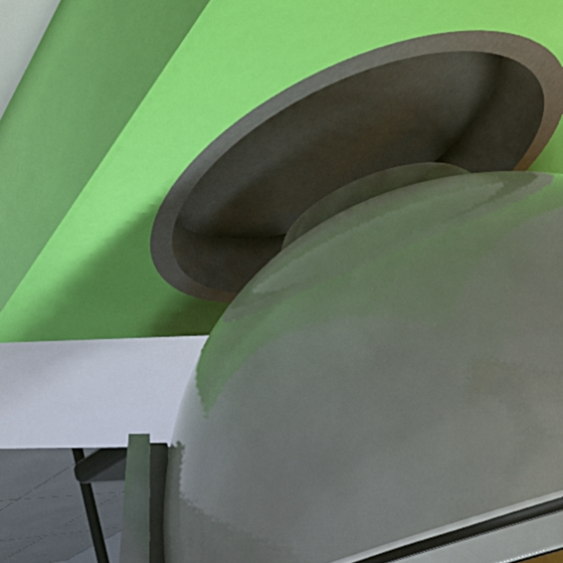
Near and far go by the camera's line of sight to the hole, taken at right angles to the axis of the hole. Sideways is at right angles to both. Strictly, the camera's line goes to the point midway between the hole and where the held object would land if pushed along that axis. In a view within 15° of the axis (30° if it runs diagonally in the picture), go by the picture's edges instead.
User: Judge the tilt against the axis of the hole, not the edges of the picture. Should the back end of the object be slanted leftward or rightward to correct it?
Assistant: It should be slanted rightward.

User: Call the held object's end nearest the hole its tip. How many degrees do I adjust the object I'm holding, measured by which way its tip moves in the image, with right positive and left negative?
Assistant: -3°

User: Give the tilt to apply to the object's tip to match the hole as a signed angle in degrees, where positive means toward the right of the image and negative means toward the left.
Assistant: -3°

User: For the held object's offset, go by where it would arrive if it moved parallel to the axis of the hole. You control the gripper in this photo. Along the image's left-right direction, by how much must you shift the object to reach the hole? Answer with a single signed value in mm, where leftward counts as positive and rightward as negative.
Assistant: +1.1 mm

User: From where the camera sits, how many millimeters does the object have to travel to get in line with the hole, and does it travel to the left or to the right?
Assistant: 1.1 mm, to the left

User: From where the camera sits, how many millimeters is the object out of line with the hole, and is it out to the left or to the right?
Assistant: 1.1 mm, to the right

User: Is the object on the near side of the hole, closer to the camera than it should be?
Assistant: No

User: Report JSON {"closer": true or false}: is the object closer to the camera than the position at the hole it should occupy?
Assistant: {"closer": false}

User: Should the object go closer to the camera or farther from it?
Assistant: Closer
